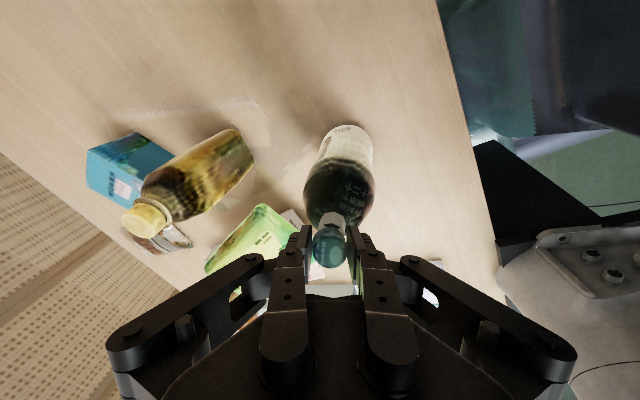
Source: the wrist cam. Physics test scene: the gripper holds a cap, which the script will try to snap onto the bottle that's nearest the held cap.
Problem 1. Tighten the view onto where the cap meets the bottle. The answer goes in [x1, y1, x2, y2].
[300, 200, 400, 300]
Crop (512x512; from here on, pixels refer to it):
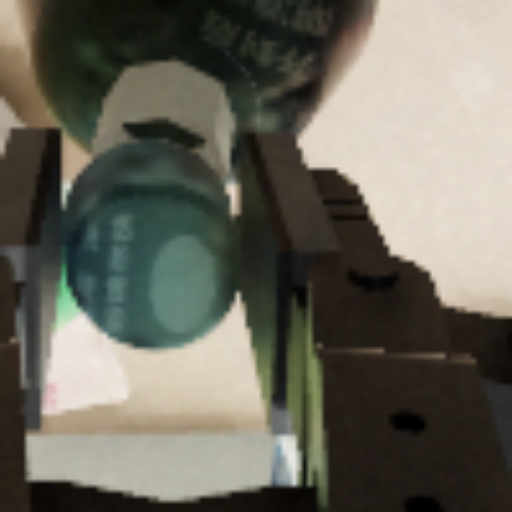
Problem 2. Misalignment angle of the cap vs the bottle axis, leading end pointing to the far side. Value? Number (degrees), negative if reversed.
22
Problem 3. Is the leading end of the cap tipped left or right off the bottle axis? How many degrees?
Left, 6 deg
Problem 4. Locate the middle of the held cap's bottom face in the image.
(149, 220)
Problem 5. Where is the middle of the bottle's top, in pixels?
(159, 162)
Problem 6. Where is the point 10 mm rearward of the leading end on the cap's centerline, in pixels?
(151, 253)
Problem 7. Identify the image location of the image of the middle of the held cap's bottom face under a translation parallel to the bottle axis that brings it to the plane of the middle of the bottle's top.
(158, 171)
